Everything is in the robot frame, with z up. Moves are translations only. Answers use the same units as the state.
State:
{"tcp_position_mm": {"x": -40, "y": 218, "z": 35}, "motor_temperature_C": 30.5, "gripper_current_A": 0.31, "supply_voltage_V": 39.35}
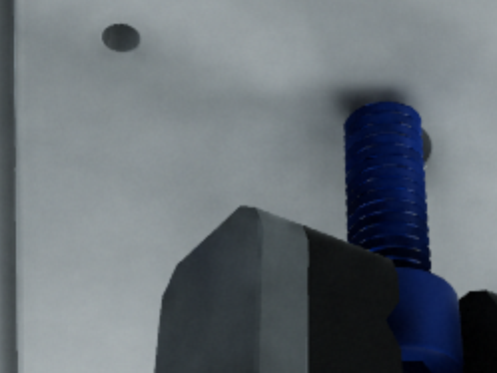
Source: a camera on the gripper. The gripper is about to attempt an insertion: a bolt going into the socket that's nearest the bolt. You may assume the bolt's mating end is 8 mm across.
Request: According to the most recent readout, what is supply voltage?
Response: 39.35 V
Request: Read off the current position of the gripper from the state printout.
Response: {"x": -40, "y": 218, "z": 35}
